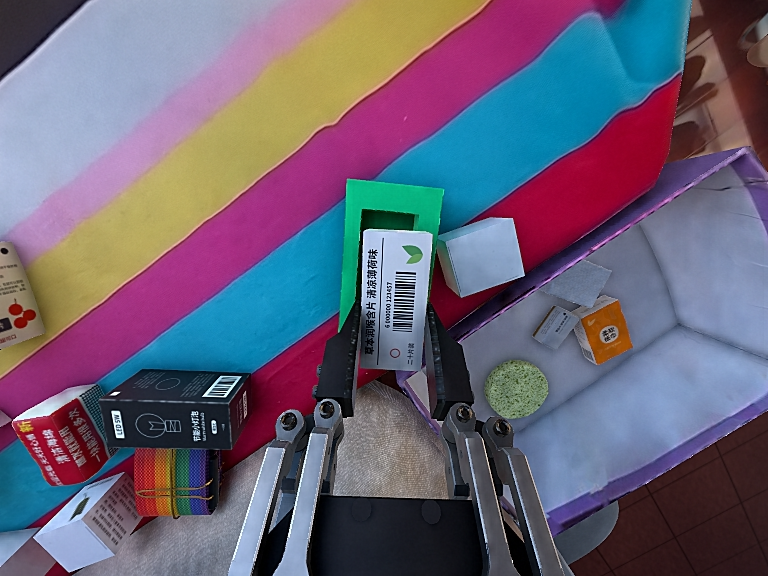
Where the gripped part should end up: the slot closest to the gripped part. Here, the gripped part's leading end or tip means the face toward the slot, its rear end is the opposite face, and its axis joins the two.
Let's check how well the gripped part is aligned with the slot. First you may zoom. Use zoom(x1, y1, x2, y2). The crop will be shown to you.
zoom(250, 120, 530, 400)
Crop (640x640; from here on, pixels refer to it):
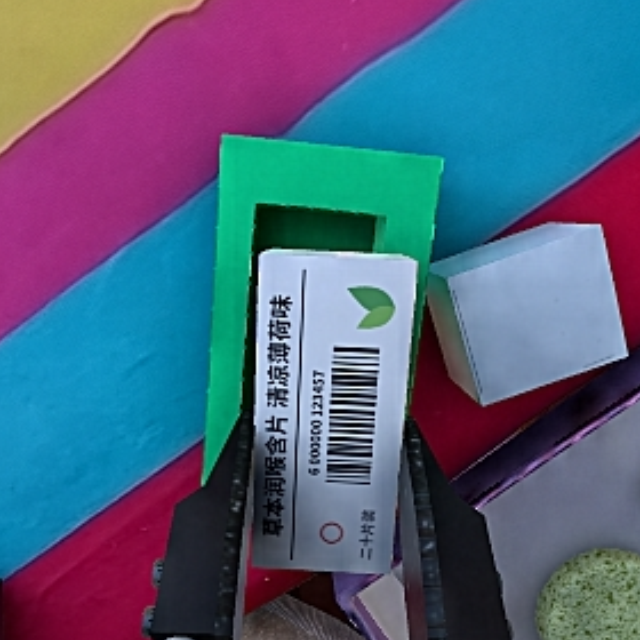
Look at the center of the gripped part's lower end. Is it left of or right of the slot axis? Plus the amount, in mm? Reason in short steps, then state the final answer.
Leading end at (328, 394), slot at (308, 350)
Gap along the axis ≈ 8.6 mm
Pushed straight in, it lands at (325, 385)
Its miss has a component of 17.7 px right
Scale that way ≈ 3.66 px/mm
Offset = 17.7 / 3.66 = 4.8 mm
Final answer: Right, 4.8 mm
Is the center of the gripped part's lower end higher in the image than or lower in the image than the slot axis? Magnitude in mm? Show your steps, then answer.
Leading end at (328, 394), slot at (308, 350)
Gap along the axis ≈ 8.6 mm
Pushed straight in, it lands at (325, 385)
Its miss has a component of 35.3 px down in the image
Scale that way ≈ 3.58 px/mm
Offset = 35.3 / 3.58 = 9.9 mm
Final answer: Lower, 9.9 mm
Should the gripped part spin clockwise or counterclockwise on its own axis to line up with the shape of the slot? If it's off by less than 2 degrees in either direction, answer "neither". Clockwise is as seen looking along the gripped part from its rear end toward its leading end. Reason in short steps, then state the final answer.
Across its leading end, its midline runs from (264, 391) to (392, 397)
Matched to the slot, that would run from (265, 388) to (392, 400)
So it's rolled about 3° counterclockwise
Final answer: Clockwise
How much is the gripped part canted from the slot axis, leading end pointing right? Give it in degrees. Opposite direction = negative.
5
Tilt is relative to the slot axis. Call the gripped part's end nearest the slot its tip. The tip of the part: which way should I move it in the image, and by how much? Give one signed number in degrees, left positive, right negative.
5°
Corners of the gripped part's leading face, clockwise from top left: (268, 248), (403, 254), (382, 525), (261, 519)
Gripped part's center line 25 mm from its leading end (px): (329, 422)
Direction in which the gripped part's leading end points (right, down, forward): [0.03, -0.24, 0.97]
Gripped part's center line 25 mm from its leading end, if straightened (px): (339, 424)
